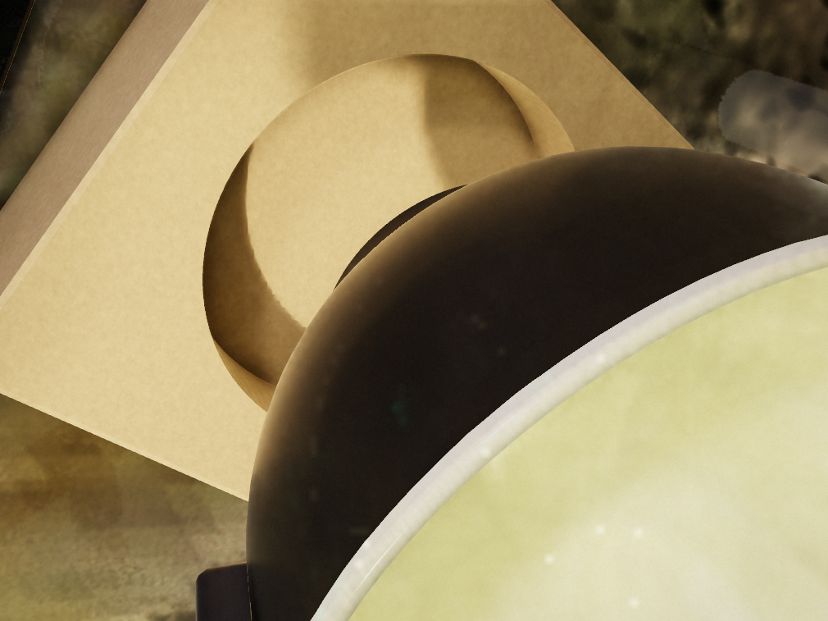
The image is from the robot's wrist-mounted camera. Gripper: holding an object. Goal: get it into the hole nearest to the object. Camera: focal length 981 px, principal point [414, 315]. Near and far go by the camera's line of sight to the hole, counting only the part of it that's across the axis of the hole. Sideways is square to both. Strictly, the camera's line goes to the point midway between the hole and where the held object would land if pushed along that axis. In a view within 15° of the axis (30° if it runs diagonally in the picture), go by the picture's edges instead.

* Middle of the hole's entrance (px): [409, 264]
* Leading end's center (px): [455, 308]
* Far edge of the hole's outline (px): [522, 371]
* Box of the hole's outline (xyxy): [204, 55, 587, 442]
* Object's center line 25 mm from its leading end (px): [526, 398]
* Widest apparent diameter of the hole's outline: 417 px
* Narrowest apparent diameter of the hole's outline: 352 px
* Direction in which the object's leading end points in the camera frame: [-0.42, -0.58, 0.69]

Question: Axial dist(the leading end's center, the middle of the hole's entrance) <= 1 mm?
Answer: No
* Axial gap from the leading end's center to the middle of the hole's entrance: 38.8 mm
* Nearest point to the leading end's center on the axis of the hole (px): [492, 342]
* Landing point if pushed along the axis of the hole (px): [376, 232]
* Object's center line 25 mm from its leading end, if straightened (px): [524, 373]

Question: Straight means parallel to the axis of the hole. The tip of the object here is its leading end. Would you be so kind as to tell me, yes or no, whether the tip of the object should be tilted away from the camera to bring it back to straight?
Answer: Yes

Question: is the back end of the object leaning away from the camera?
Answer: yes

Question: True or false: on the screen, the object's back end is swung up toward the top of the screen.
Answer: False

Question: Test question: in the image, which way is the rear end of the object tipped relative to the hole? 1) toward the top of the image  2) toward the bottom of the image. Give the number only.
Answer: 2

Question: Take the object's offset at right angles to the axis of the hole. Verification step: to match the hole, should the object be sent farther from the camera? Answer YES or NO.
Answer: YES

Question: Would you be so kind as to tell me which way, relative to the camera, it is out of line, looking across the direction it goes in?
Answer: Toward the camera
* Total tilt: 12°
